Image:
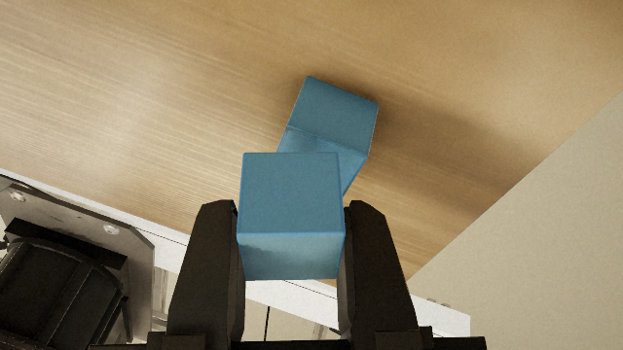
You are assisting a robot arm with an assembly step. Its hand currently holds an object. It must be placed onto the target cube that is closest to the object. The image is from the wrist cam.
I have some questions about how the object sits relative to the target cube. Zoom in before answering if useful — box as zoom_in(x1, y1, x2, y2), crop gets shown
zoom_in(220, 50, 480, 310)
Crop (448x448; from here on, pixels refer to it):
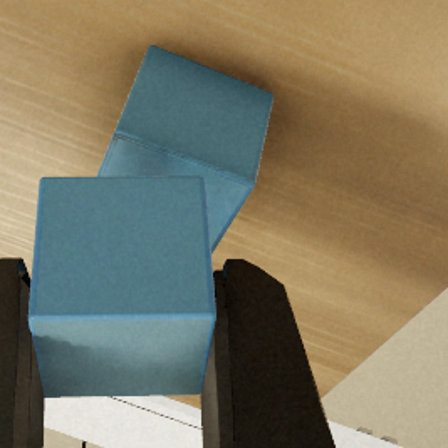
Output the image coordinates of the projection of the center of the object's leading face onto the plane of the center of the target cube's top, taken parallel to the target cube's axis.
(140, 169)
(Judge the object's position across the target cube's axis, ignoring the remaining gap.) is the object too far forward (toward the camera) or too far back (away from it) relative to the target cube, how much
too far forward, 8 mm
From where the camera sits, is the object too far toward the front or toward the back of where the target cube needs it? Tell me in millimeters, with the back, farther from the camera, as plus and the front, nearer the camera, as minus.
-8 mm
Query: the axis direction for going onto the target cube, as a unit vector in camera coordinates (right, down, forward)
[0.22, -0.74, 0.63]
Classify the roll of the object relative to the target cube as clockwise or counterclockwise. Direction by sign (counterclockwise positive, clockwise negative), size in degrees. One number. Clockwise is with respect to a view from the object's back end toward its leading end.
15
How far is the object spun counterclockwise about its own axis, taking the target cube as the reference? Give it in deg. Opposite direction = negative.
15
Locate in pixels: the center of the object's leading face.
(122, 223)
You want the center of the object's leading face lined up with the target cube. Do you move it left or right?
Right
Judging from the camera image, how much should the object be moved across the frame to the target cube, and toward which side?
6 mm toward the right
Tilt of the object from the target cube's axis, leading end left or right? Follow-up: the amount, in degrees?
Left, 15 deg
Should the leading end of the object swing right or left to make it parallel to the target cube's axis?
Right
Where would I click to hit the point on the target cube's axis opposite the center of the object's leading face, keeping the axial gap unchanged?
(145, 257)
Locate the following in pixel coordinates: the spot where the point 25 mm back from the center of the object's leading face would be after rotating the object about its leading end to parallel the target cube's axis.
(84, 335)
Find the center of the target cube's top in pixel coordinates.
(161, 204)
